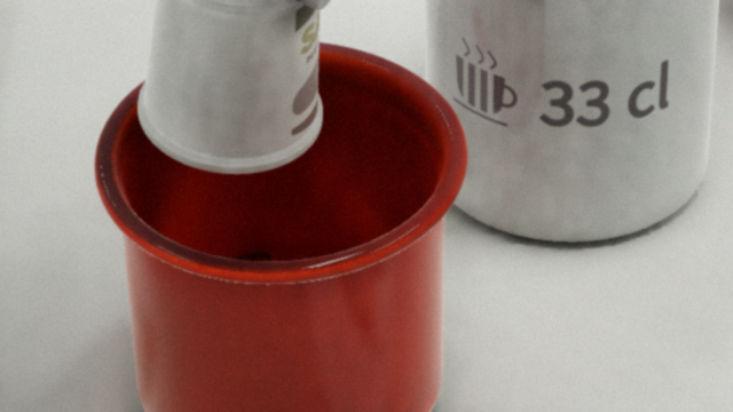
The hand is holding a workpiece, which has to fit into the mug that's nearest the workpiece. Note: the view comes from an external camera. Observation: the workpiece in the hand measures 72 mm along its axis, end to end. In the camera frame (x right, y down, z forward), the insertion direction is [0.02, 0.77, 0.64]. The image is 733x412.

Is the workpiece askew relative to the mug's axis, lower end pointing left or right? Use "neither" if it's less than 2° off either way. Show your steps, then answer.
Lower end at [230, 113]
30 mm back along its center line: [237, 18]
If it were straight, that would be at [223, 15]
The difference has a component of 13.7 px right
At about 4.18 px/mm, that's 13.7 / 4.18 = 3.3 mm
Its back end leans asin(3.3 / 30) = 6° that way, so its lower end points left
Final answer: left
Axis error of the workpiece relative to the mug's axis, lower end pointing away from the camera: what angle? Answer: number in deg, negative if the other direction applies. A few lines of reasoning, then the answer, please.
Lower end at [230, 113]
30 mm back along its center line: [237, 18]
If it were straight, that would be at [223, 15]
The difference has a component of 3.5 px toward the camera
At about 2.45 px/mm, that's 3.5 / 2.45 = 1.4 mm
Its back end leans asin(1.4 / 30) = 3° that way, so its lower end points away from the camera
Final answer: 3
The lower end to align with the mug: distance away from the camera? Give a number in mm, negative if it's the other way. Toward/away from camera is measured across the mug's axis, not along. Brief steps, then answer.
Lower end at [230, 113], mug at [281, 150]
Gap along the axis ≈ 7.1 mm
Pushed straight in, it lands at [231, 136]
Its miss has a component of 17.5 px away from the camera
Scale that way ≈ 2.51 px/mm
Offset = 17.5 / 2.51 = 7.0 mm
Final answer: -7.0
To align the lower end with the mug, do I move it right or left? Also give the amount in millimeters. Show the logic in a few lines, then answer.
Lower end at [230, 113], mug at [281, 150]
Gap along the axis ≈ 7.1 mm
Pushed straight in, it lands at [231, 136]
Its miss has a component of 48.9 px left
Scale that way ≈ 4.05 px/mm
Offset = 48.9 / 4.05 = 12.1 mm
Final answer: right, 12.1 mm
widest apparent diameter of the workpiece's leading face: 185 px
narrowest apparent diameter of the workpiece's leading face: 119 px
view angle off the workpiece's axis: 50°
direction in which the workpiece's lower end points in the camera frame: [-0.09, 0.74, 0.67]
